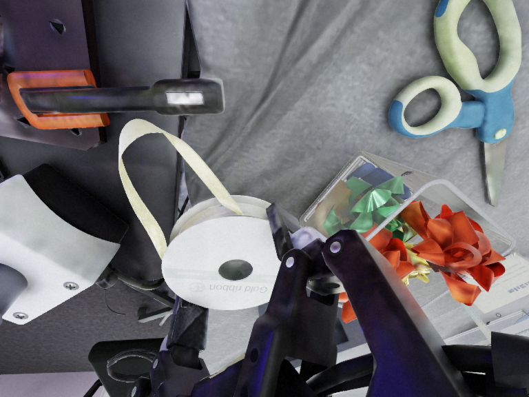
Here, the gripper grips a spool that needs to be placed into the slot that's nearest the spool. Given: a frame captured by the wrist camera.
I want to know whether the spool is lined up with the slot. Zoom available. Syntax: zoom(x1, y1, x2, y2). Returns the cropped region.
zoom(0, 67, 330, 397)
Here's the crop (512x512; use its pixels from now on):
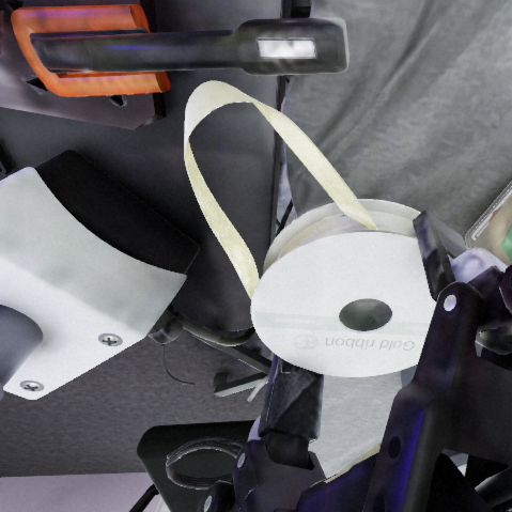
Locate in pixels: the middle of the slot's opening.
[478, 425]
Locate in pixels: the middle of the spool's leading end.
[409, 347]
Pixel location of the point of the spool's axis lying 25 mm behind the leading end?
[383, 318]
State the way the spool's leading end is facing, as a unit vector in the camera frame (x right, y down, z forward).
[0.44, 0.73, 0.53]
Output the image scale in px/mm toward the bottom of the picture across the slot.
1.9
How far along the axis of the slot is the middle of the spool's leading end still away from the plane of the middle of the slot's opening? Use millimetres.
91 mm
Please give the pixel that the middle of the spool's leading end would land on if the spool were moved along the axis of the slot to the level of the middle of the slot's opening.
[475, 422]
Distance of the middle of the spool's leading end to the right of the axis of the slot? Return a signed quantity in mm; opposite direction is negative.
-1
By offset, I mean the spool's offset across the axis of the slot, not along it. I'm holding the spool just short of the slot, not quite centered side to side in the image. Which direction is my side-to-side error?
Leftward.
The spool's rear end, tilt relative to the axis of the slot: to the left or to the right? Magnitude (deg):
0°
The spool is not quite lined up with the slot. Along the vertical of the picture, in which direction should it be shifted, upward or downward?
Downward
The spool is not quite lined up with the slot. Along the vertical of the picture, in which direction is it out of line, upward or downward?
Upward
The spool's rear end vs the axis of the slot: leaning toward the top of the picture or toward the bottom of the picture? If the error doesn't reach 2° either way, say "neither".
neither
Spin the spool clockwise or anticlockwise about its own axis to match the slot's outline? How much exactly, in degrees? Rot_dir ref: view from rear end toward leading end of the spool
0°
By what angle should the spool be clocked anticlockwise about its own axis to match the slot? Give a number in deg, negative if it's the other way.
0
